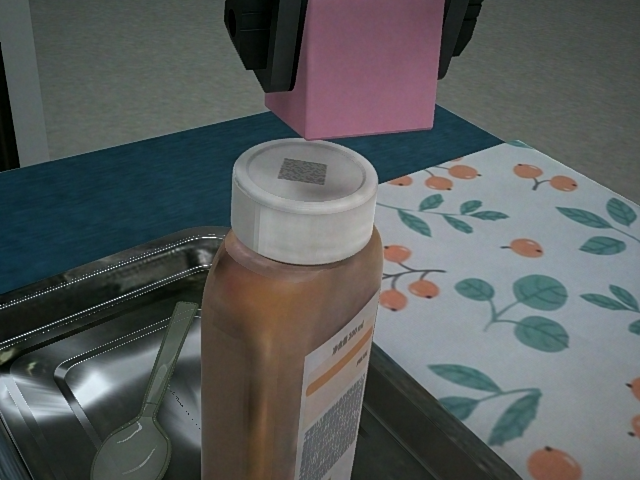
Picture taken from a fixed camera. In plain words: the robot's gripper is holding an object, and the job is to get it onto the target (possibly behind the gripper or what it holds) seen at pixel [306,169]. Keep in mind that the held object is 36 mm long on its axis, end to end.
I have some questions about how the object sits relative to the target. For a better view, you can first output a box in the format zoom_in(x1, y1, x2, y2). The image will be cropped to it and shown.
zoom_in(120, 0, 500, 380)
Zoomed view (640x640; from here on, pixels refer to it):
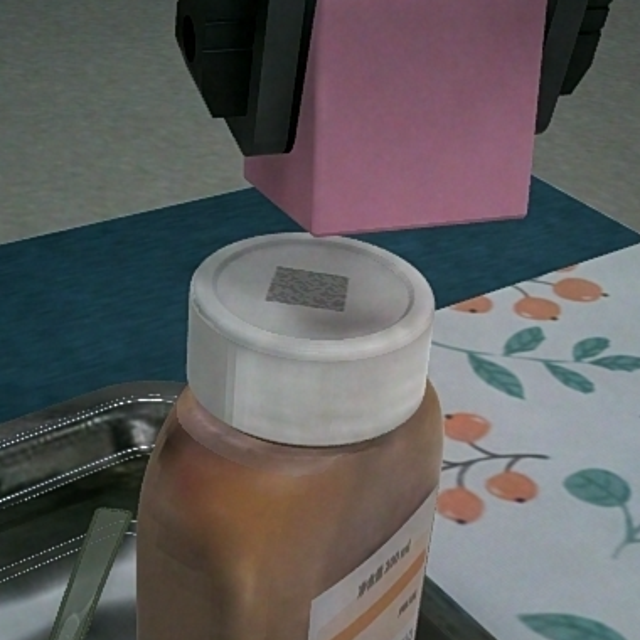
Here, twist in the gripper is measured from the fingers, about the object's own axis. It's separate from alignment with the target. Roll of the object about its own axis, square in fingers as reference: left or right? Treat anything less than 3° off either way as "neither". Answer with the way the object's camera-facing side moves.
neither
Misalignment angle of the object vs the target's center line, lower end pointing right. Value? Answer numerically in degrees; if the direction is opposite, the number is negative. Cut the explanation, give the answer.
4
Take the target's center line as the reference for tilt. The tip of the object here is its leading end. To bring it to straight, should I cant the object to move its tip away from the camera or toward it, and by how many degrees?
Tip away from the camera, 9°
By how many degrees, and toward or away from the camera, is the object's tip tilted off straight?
9 degrees, toward the camera.
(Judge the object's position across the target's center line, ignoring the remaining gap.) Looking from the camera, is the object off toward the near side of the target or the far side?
Near side
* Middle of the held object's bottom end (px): [382, 198]
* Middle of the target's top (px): [313, 286]
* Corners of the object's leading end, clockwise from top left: [241, 179], [438, 164], [532, 219], [313, 239]
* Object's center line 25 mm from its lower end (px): [389, 33]
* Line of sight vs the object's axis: 74°
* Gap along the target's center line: 18.2 mm
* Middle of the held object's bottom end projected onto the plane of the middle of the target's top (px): [370, 299]
